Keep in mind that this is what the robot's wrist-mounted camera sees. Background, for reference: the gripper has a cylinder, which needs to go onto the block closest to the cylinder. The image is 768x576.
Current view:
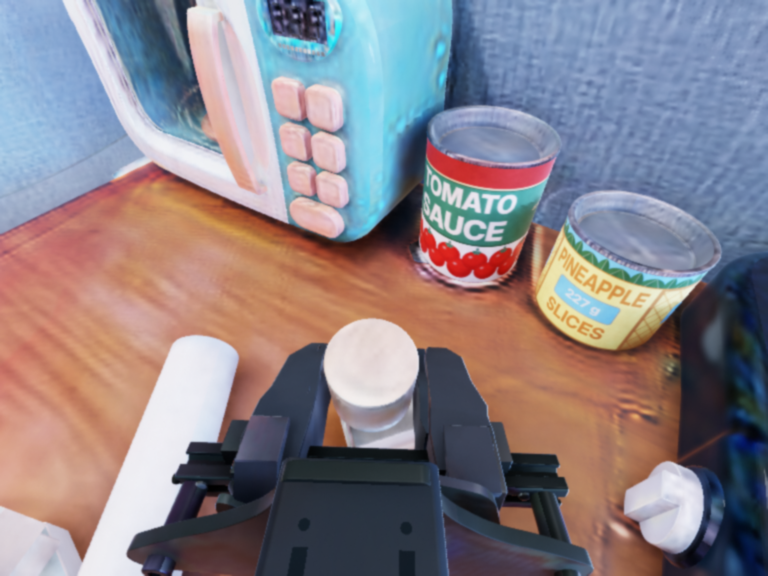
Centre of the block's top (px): (383, 399)
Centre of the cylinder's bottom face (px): (371, 391)
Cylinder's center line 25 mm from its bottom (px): (371, 365)
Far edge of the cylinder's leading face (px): (373, 354)
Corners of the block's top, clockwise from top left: (335, 378), (407, 358), (435, 422), (354, 448)
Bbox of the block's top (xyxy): [335, 358, 435, 448]
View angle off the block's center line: 27 degrees
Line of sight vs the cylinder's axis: 19 degrees
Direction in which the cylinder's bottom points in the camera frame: [-0.02, 0.56, 0.83]
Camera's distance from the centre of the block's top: 15.8 cm
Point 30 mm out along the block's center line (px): (385, 357)
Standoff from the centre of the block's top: 7.3 mm
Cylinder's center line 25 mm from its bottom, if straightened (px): (371, 354)
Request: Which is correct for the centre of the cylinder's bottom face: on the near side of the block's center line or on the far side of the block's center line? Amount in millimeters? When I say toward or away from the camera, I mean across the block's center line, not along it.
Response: Near side, 0.6 mm
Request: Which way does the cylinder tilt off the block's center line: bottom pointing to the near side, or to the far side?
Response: Far side
